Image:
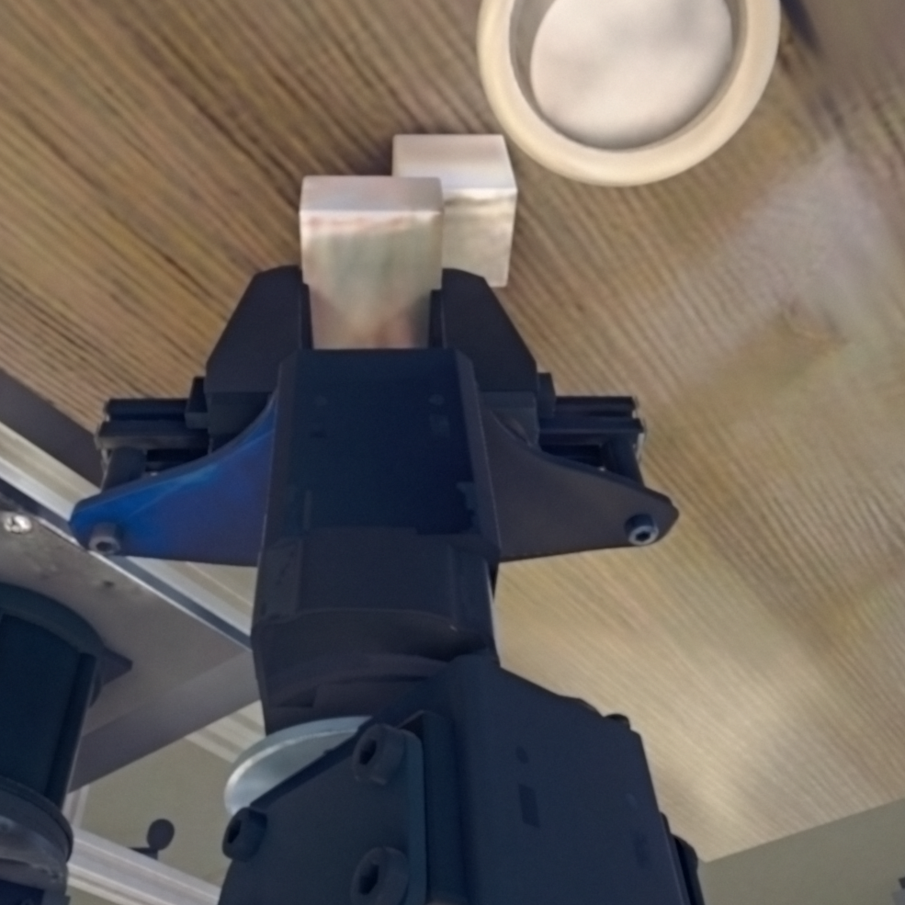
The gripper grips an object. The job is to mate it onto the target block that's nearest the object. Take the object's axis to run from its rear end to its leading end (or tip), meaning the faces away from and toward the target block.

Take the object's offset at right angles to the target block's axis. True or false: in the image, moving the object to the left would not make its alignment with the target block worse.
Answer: False

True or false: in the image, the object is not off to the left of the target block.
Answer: False
